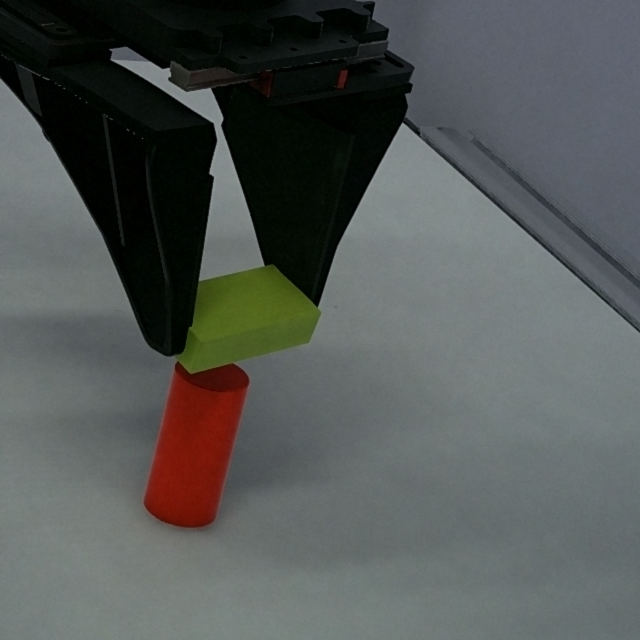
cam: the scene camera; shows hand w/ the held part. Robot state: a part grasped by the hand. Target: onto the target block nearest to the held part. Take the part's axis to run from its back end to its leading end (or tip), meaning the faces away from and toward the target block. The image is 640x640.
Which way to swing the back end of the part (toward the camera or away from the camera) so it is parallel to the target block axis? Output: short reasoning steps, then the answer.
Leading end at (227, 333)
10 mm back along its center line: (236, 309)
If it were straight, that would be at (233, 305)
The difference has a component of 2.4 px toward the camera
At about 1.3 px/mm, that's 2.4 / 1.3 = 1.8 mm
Its back end leans asin(1.8 / 10) = 10° that way, so its leading end points away from the camera
So: away

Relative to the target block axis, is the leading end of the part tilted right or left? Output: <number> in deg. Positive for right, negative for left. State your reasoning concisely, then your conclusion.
Leading end at (227, 333)
10 mm back along its center line: (236, 309)
If it were straight, that would be at (233, 305)
The difference has a component of 3.5 px right
At about 3.19 px/mm, that's 3.5 / 3.19 = 1.1 mm
Its back end leans asin(1.1 / 10) = 6° that way, so its leading end points left
So: -6

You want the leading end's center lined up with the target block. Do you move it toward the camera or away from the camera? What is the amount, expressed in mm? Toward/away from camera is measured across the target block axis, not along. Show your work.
Leading end at (227, 333), target block at (212, 372)
Gap along the axis ≈ 15.3 mm
Pushed straight on, it lands at (216, 376)
Its miss has a component of 2.5 px toward the camera
Scale that way ≈ 1.36 px/mm
Offset = 2.5 / 1.36 = 1.8 mm
So: 1.8 mm away
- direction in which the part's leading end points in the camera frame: [-0.32, 0.77, 0.56]
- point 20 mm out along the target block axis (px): (225, 316)
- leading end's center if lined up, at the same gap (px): (222, 329)
